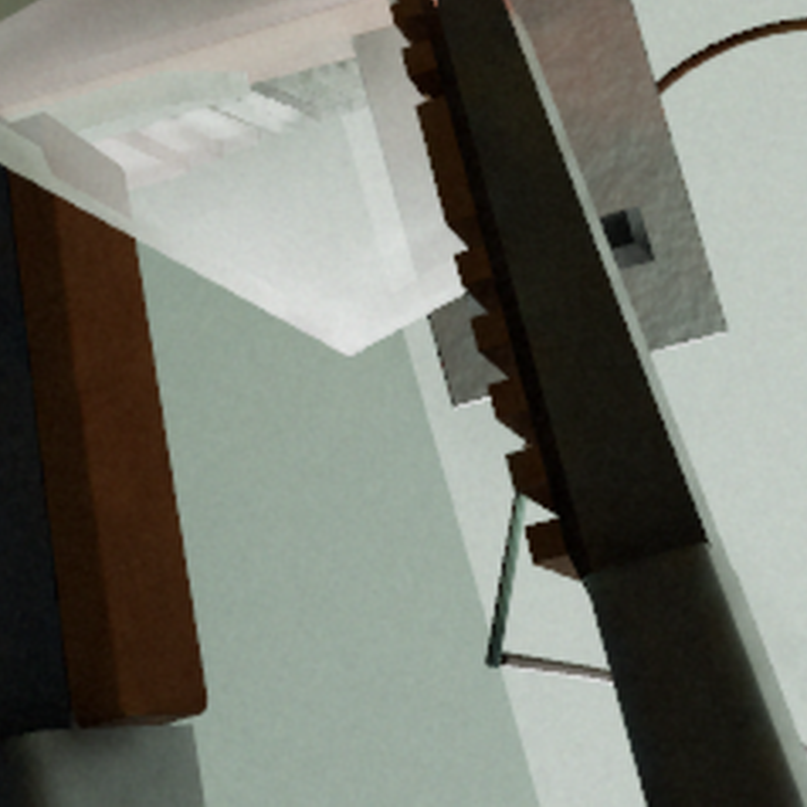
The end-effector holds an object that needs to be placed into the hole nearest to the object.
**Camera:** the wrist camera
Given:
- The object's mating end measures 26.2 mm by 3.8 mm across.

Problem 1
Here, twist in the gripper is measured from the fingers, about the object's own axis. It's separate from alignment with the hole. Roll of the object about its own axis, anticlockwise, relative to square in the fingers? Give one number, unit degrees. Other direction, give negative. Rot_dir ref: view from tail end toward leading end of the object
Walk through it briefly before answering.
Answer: Across its leading end, its midline runs from [342, 340] to [556, 222]
Square in the fingers, that would run from [334, 316] to [565, 245]
So it's rolled about 12° anticlockwise
Final answer: +12
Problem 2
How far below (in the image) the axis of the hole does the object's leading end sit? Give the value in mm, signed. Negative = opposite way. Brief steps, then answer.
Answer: Leading end at [448, 281], hole at [554, 258]
Gap along the axis ≈ 96.0 mm
Pushed straight in, it lands at [445, 202]
Its miss has a component of 55.8 px toward the top of the picture
Scale that way ≈ 6.09 px/mm
Offset = 55.8 / 6.09 = 9.2 mm
Final answer: -9.2
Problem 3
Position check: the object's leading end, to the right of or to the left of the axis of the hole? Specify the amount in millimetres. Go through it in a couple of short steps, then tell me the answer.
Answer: Leading end at [448, 281], hole at [554, 258]
Gap along the axis ≈ 96.0 mm
Pushed straight in, it lands at [445, 202]
Its miss has a component of 109.2 px to the left
Scale that way ≈ 6.03 px/mm
Offset = 109.2 / 6.03 = 18.1 mm
Final answer: 18.1 mm left
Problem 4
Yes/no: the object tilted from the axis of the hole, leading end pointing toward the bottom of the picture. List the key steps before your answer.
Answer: Leading end at [448, 281]
50 mm back along its center line: [304, 158]
If it were straight, that would be at [453, 372]
The difference has a component of 207.0 px toward the top of the picture
At about 13.29 px/mm, that's 207.0 / 13.29 = 15.6 mm
Its tail end leans asin(15.6 / 50) = 18° that way, so its leading end points toward the bottom of the picture
Final answer: Yes
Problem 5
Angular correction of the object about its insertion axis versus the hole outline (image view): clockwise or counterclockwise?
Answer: clockwise
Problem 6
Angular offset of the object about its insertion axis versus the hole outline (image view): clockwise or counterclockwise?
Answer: counterclockwise
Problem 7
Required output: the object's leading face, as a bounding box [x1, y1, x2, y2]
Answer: [334, 206, 564, 356]
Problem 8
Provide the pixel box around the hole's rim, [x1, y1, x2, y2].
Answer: [454, 205, 654, 312]
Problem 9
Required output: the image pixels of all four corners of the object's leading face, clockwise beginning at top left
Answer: [334, 324], [548, 206], [564, 237], [349, 356]
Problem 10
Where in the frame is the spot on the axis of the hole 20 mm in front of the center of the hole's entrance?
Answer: [564, 274]
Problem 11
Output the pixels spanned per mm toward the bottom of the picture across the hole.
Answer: 6.1
